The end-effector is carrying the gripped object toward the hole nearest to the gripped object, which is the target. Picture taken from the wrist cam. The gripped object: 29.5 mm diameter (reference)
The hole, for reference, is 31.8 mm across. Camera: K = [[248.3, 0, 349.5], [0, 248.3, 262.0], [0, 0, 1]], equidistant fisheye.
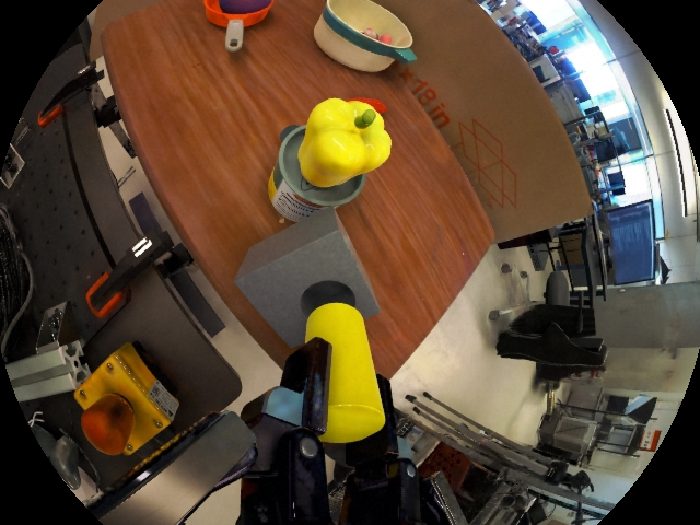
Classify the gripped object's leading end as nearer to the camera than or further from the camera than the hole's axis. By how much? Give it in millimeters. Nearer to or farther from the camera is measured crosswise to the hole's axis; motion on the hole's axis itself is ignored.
further, 1 mm

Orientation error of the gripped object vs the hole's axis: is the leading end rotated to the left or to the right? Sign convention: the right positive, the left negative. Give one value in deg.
2

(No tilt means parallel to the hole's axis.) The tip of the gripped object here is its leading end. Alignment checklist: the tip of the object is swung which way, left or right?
right

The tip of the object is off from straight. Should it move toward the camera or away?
toward

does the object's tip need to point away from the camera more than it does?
no
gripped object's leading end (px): (335, 325)
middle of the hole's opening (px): (328, 303)
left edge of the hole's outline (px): (300, 306)
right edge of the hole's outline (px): (355, 300)
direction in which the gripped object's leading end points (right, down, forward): [-0.09, -0.41, 0.91]
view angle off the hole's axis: 39 degrees
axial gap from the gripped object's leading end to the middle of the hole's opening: 18 mm
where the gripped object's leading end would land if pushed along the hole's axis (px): (332, 304)
